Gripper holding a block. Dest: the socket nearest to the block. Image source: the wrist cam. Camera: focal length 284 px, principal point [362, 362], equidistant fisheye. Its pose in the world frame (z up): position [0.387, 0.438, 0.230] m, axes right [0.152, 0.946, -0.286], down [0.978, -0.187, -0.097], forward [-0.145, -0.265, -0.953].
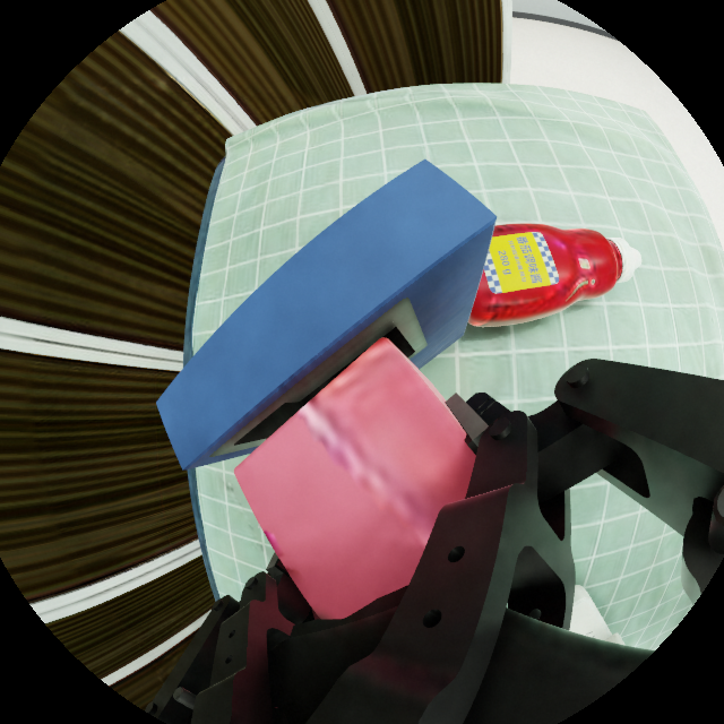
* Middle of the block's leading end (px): [344, 418]
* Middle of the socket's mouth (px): [339, 391]
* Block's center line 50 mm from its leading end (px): [416, 520]
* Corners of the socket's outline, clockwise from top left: [231, 446], [390, 319], [415, 351], [314, 426]
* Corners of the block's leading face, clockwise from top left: [230, 469], [382, 332], [427, 378], [326, 459]
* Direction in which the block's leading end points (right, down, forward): [-0.55, -0.72, 0.42]
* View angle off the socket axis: 78°
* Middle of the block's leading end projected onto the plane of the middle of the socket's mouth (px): [329, 395]
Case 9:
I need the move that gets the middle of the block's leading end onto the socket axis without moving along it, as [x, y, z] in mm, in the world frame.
[-1.3, 2.7, -5.1]
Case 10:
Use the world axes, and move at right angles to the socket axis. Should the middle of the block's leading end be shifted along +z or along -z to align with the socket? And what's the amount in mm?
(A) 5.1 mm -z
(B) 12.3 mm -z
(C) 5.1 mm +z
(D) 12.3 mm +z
A
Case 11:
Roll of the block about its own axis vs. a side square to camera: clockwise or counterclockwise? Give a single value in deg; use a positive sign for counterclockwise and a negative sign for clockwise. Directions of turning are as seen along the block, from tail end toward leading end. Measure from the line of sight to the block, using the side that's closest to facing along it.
20
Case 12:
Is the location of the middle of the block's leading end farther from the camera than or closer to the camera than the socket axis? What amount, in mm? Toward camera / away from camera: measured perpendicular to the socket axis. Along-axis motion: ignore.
Hard to tell from this view: probably between 6.0 mm closer and 4.0 mm farther. I'd look again from closer, or from another side.
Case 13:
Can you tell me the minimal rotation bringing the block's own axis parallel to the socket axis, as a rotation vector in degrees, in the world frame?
[-5, 9, -4]
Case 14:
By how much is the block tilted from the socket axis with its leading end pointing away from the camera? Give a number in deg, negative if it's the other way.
11
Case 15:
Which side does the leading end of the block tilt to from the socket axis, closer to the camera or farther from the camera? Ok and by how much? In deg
Farther, 11°
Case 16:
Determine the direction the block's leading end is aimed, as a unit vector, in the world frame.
[-0.85, -0.50, -0.18]
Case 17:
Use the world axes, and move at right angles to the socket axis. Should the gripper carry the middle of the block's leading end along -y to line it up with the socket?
No
